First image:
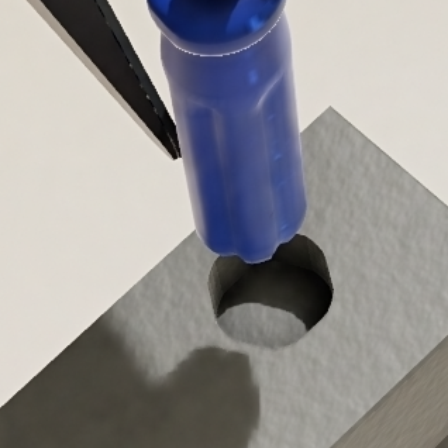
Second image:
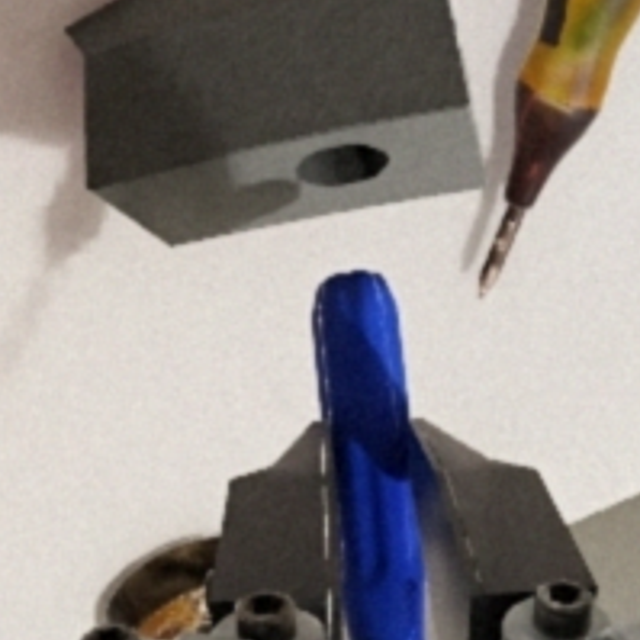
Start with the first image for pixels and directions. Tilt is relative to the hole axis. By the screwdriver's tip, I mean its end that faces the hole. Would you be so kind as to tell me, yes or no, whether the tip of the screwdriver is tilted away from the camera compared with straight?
Yes
